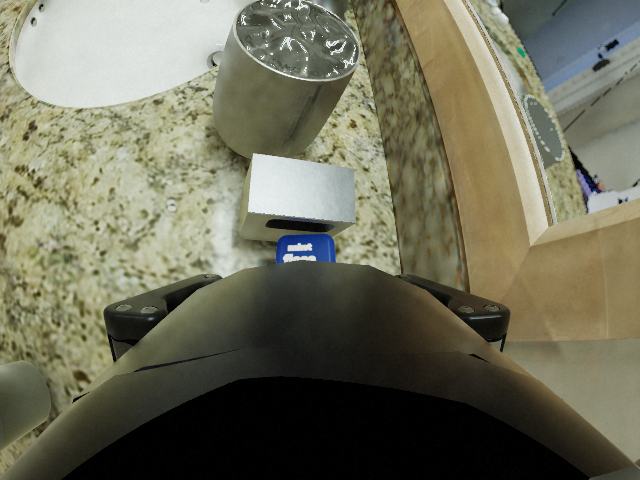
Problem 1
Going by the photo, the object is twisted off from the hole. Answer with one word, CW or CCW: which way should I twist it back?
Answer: CW
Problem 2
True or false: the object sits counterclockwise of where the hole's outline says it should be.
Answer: True.
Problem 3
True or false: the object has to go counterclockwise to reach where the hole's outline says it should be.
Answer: False.
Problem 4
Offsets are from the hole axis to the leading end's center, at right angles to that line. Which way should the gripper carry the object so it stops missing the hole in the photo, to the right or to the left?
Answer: It should carry it to the left.
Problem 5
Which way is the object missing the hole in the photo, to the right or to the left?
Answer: It's missing it to the right.
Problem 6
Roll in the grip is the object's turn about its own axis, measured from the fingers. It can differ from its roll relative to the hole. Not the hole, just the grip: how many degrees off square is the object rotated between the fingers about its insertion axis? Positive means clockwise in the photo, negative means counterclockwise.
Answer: -7°
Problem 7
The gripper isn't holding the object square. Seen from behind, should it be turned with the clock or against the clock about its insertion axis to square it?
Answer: It should be turned with the clock.
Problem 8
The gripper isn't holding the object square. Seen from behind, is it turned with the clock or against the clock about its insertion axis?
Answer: It's turned against the clock.
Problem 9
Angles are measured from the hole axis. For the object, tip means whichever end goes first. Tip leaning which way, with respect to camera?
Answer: Away from the camera.
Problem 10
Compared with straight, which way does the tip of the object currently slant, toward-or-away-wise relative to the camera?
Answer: Away from the camera
